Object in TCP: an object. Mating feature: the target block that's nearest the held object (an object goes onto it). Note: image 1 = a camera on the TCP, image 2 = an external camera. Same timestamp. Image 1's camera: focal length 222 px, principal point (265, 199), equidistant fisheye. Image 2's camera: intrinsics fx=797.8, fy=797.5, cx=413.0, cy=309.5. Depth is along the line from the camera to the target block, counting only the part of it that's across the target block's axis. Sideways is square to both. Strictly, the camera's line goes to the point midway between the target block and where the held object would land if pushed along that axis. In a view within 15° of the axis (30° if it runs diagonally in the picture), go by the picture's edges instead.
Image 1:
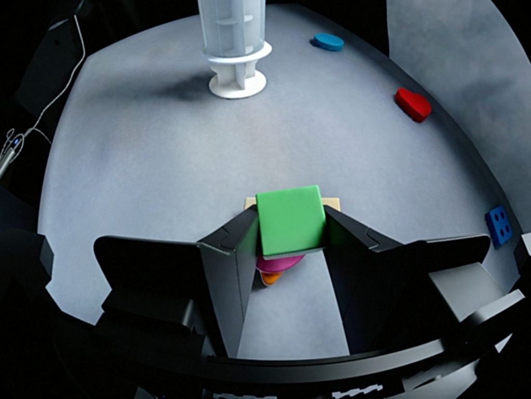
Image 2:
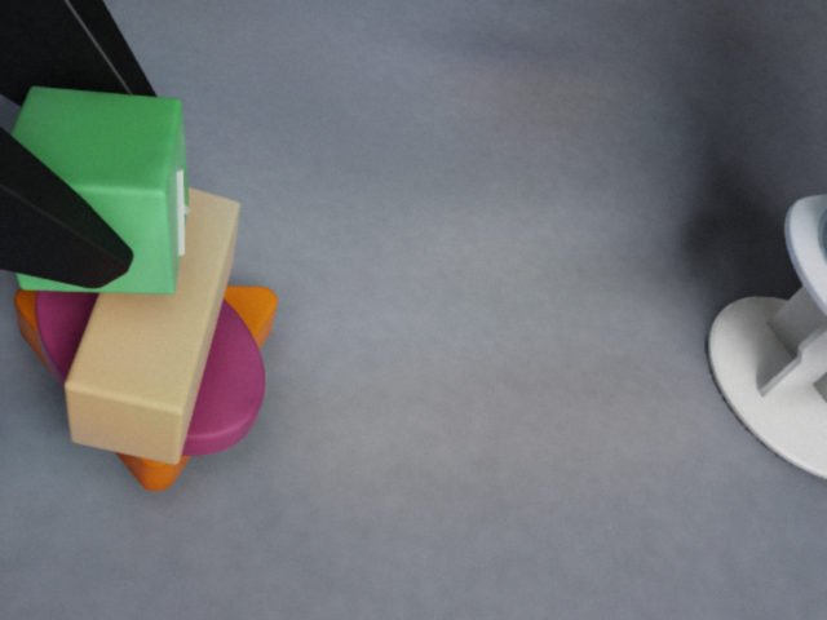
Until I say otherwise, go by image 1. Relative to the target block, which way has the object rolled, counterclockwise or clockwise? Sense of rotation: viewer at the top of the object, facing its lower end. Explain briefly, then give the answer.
Across its lower end, its midline runs from (261, 234) to (314, 226)
Matched to the target block, that would run from (260, 231) to (315, 230)
So it's rolled about 7° counterclockwise
Answer: Counterclockwise
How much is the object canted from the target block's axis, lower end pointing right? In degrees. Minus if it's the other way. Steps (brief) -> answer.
Lower end at (288, 230)
20 mm back along its center line: (291, 222)
If it were straight, that would be at (293, 217)
The difference has a component of 0.3 px left
At about 2.2 px/mm, that's 0.3 / 2.2 = 0.1 mm
Its top leans asin(0.1 / 20) = 0° that way
Answer: 0
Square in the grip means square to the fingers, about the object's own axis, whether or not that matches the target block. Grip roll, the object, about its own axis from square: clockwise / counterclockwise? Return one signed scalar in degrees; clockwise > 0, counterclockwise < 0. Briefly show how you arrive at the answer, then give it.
Across its lower end, its midline runs from (261, 234) to (314, 226)
Square in the fingers, that would run from (260, 230) to (315, 230)
So it's rolled about 8° counterclockwise
Answer: -8
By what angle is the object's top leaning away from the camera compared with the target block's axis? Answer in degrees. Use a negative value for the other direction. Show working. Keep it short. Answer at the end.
Lower end at (288, 230)
20 mm back along its center line: (291, 222)
If it were straight, that would be at (293, 217)
The difference has a component of 5.5 px toward the camera
At about 2.04 px/mm, that's 5.5 / 2.04 = 2.7 mm
Its top leans asin(2.7 / 20) = 8° that way, so its lower end points away from the camera
Answer: -8
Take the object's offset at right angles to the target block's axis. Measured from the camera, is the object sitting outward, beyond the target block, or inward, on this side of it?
Inward
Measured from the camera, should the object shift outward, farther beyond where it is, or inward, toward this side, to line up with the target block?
Outward
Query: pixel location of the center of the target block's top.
(293, 214)
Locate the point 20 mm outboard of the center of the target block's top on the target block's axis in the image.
(298, 198)
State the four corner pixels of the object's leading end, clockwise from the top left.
(258, 209), (310, 202), (319, 252), (264, 260)
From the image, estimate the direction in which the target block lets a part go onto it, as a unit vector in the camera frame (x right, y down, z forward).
[-0.02, 0.45, 0.89]
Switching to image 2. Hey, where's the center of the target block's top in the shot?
(161, 279)
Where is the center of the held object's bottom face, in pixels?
(111, 241)
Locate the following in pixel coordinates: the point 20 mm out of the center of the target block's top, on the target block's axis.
(165, 210)
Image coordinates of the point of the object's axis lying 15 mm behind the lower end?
(101, 183)
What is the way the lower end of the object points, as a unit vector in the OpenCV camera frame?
[-0.15, 0.67, 0.73]
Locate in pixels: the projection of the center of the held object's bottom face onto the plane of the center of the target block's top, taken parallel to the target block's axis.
(111, 254)
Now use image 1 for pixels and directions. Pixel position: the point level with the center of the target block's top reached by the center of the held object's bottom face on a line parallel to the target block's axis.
(287, 233)
